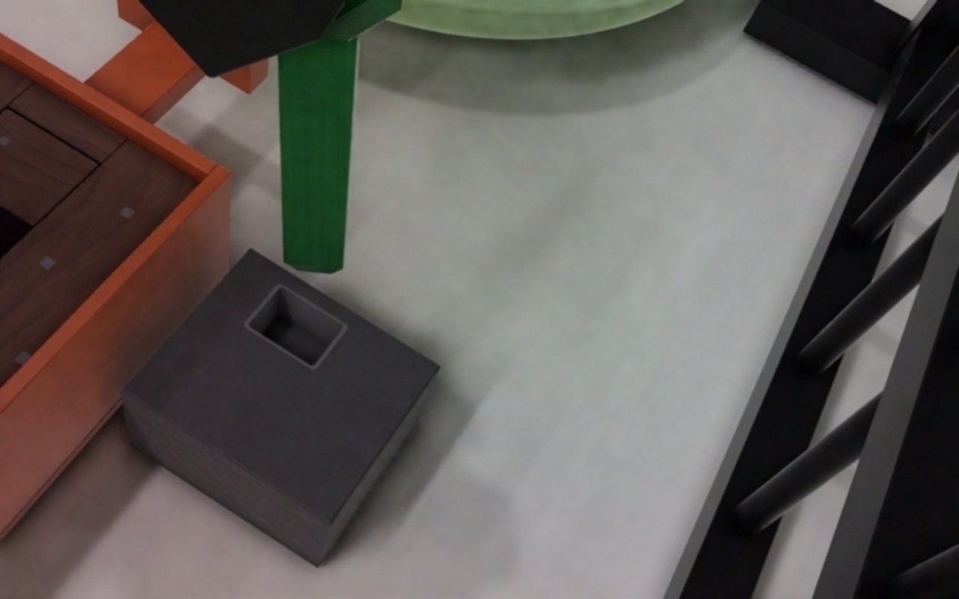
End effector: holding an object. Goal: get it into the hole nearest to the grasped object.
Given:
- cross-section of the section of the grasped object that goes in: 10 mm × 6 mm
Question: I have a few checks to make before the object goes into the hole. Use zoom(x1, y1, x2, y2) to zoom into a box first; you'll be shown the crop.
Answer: zoom(190, 110, 500, 420)
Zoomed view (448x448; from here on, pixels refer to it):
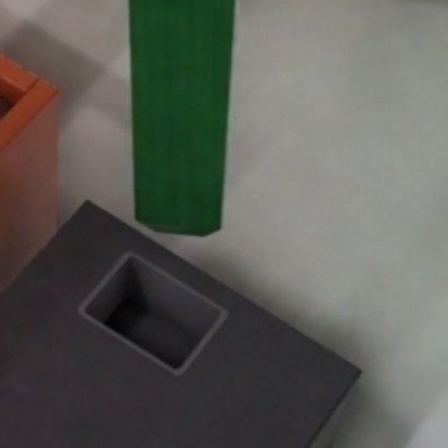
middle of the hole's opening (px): (153, 311)
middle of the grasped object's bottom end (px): (181, 228)
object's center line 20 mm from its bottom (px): (183, 125)
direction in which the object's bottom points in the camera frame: [-0.14, 0.53, 0.84]
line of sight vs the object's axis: 33.5 deg
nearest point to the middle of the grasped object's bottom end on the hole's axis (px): (166, 219)
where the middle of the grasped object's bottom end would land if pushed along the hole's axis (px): (166, 320)
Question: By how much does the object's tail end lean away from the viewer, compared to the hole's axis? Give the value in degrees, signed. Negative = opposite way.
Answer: +1.0
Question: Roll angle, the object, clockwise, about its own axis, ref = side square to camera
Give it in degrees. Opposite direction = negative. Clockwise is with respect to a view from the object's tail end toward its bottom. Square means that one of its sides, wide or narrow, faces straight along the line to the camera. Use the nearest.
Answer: +5.8
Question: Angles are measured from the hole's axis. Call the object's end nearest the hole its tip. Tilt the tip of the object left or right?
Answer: Left
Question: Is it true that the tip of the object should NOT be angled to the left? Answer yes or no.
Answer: no
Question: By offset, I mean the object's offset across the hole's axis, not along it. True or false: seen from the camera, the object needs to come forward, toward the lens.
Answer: False
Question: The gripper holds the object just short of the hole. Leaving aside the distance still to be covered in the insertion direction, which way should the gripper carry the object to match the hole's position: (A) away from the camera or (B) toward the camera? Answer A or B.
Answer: A
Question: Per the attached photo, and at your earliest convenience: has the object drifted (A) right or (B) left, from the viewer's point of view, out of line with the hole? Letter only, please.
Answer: A
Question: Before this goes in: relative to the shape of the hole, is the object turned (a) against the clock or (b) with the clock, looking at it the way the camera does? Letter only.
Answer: a
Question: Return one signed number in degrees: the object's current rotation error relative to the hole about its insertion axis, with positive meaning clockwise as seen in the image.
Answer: -27.5
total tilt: 4.4 deg
